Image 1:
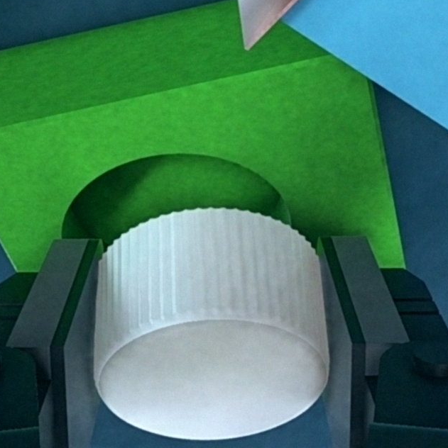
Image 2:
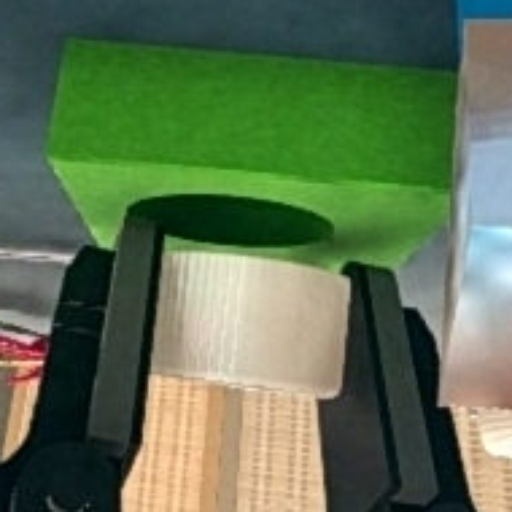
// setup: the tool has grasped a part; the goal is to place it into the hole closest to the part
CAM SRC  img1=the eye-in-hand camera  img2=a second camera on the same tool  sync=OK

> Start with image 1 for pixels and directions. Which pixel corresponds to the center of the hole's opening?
(177, 236)

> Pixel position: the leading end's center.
(208, 278)

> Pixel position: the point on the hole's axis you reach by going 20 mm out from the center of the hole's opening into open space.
(182, 347)

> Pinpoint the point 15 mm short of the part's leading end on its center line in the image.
(212, 369)

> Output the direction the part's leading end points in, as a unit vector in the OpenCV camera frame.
[-0.05, -0.71, 0.71]

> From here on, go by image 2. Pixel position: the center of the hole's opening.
(229, 223)

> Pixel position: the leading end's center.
(248, 269)

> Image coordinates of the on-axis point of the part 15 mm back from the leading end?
(238, 367)

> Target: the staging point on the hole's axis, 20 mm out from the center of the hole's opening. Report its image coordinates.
(219, 353)

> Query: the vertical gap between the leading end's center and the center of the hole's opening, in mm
6.5 mm

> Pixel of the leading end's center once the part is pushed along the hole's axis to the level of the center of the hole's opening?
(251, 229)

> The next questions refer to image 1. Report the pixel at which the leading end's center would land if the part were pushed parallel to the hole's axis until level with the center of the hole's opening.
(206, 244)

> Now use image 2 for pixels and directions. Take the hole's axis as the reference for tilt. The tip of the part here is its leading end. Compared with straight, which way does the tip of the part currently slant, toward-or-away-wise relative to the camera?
Toward the camera

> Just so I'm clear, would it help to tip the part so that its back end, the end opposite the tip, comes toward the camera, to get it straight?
Yes

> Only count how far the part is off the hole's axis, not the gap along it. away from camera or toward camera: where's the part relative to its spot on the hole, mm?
away from camera, 3.1 mm

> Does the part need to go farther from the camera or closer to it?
Closer to the camera, by 3.1 mm.

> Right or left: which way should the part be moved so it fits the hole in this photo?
left

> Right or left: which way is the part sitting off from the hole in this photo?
right

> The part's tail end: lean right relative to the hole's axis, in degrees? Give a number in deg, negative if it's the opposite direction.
-2

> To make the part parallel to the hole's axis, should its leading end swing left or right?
Left
